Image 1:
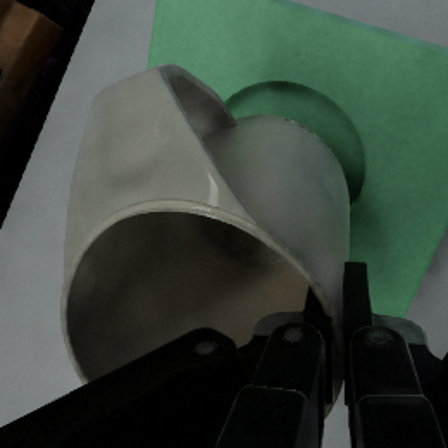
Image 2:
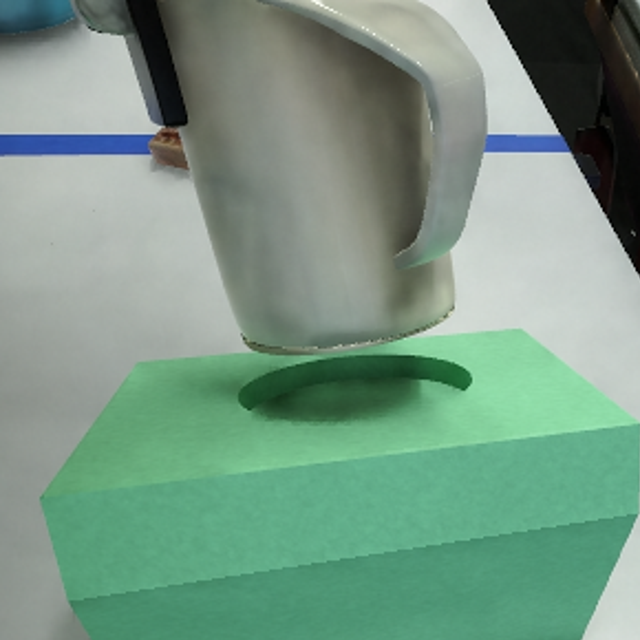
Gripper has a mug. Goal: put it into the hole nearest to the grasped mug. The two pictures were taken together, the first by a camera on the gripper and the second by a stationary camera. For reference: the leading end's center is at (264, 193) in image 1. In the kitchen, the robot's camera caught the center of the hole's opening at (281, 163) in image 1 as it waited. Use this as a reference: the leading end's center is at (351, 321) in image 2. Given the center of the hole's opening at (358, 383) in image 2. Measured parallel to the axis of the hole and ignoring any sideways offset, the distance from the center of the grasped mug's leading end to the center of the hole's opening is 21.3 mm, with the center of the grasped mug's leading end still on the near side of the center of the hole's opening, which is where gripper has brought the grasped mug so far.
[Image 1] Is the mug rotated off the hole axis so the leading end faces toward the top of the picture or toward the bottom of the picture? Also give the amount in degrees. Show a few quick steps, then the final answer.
Leading end at (264, 193)
50 mm back along its center line: (239, 246)
If it were straight, that would be at (225, 246)
The difference has a component of 1.4 px toward the top of the picture
At about 2.38 px/mm, that's 1.4 / 2.38 = 0.6 mm
Its tail end leans asin(0.6 / 50) = 1° that way, so its leading end points toward the bottom of the picture
Answer: Down, 1°

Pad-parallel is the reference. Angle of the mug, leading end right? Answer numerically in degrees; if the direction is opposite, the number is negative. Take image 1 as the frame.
1

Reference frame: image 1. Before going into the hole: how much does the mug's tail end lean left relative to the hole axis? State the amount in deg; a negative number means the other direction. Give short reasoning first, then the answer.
Leading end at (264, 193)
50 mm back along its center line: (239, 246)
If it were straight, that would be at (225, 246)
The difference has a component of 13.5 px right
At about 2.58 px/mm, that's 13.5 / 2.58 = 5.2 mm
Its tail end leans asin(5.2 / 50) = 6° that way, so its leading end points left
Answer: -6

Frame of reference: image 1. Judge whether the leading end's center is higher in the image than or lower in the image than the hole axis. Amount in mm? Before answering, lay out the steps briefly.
Leading end at (264, 193), hole at (281, 163)
Gap along the axis ≈ 21.3 mm
Pushed straight in, it lands at (277, 177)
Its miss has a component of 13.6 px toward the bottom of the picture
Scale that way ≈ 1.85 px/mm
Offset = 13.6 / 1.85 = 7.4 mm
Answer: Lower, 7.4 mm
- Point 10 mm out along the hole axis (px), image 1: (276, 170)
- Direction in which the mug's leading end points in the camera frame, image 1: [0.15, -0.33, 0.93]
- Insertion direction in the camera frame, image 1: [0.26, -0.33, 0.91]
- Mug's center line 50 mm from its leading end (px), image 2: (321, 177)
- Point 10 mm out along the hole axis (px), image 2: (355, 356)
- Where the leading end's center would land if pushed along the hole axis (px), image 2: (357, 377)
